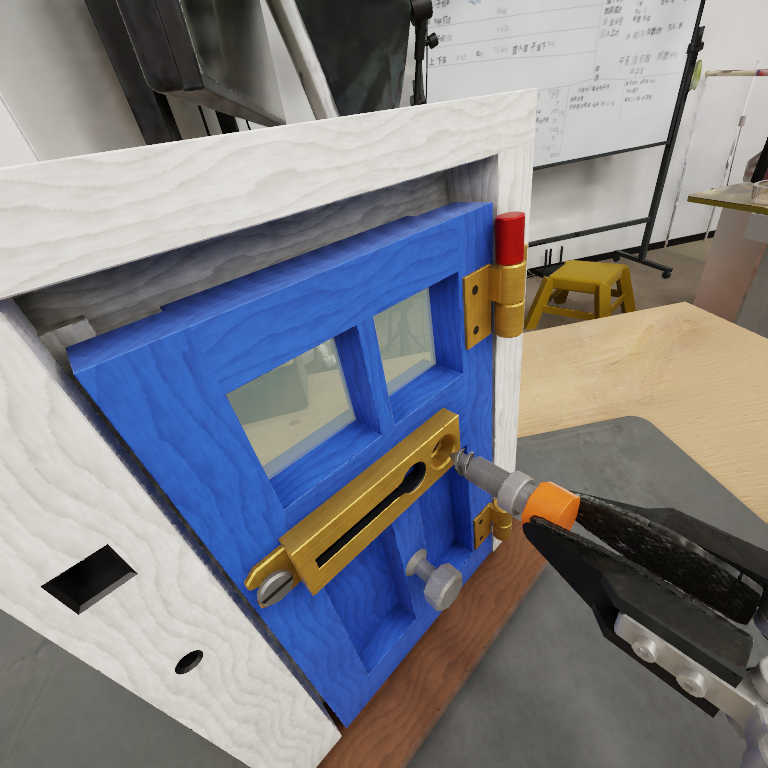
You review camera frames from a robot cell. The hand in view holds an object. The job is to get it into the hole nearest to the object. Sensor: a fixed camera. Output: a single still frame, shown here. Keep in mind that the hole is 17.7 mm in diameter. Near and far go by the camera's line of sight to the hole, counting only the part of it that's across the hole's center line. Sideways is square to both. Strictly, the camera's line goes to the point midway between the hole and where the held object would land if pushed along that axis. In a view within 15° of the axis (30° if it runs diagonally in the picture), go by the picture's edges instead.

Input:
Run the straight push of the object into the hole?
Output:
Not yet. Tilt the object's rear end 3.2° to the far side, pivoting on its leading end. Move the object 4.3 mm to the far side. Then push it straight in.
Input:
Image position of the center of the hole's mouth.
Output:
(443, 451)
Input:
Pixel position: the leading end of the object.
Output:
(450, 454)
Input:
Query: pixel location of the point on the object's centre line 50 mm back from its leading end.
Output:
(552, 514)
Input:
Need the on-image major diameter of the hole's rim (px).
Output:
36 px
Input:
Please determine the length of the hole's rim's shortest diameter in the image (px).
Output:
18 px
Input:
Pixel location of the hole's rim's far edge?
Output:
(450, 455)
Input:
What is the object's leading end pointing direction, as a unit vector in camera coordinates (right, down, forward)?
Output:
[-0.63, -0.31, 0.71]
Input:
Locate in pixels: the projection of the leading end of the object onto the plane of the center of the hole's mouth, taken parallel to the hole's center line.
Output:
(440, 448)
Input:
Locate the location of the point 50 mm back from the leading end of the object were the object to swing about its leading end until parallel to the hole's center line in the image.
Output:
(555, 514)
